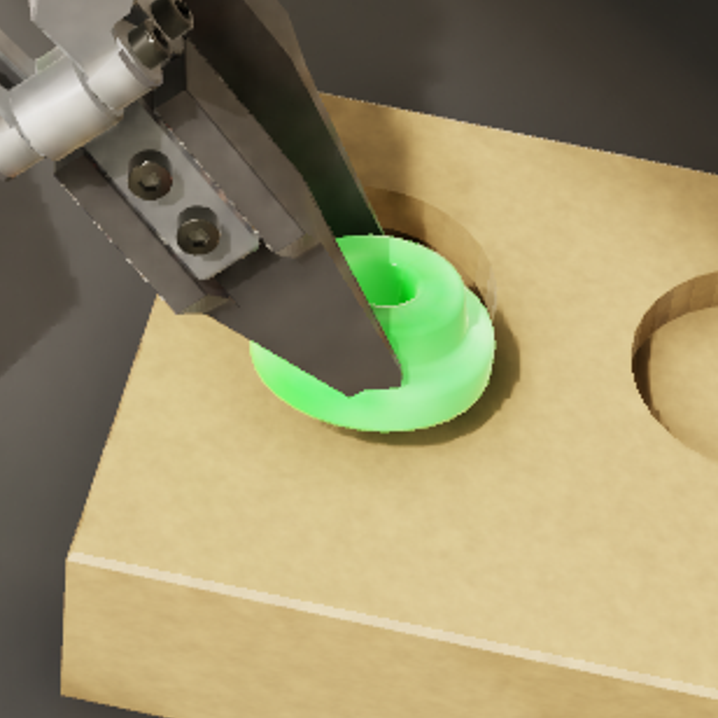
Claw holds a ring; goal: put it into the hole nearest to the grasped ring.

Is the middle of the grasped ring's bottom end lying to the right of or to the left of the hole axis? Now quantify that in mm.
right, 2.5 mm
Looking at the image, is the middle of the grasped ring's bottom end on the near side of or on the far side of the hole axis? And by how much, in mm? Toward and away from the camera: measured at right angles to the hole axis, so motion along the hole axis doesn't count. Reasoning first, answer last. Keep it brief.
Lower end at (369, 359), hole at (361, 284)
Gap along the axis ≈ 5.4 mm
Pushed straight in, it lands at (366, 385)
Its miss has a component of 99.4 px to the near side
Scale that way ≈ 5.37 px/mm
Offset = 99.4 / 5.37 = 18.5 mm
Answer: near side, 18.5 mm
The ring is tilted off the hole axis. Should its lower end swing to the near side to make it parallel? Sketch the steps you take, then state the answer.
Lower end at (369, 359)
10 mm back along its center line: (378, 299)
If it were straight, that would be at (376, 310)
The difference has a component of 11.8 px to the far side
At about 5.51 px/mm, that's 11.8 / 5.51 = 2.1 mm
Its upper end leans asin(2.1 / 10) = 12° that way, so its lower end points to the near side
Answer: no
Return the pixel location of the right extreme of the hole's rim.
(497, 302)
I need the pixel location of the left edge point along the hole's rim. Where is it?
(224, 267)
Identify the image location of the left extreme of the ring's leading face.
(249, 343)
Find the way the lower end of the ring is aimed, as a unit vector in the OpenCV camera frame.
[-0.14, 0.83, 0.54]
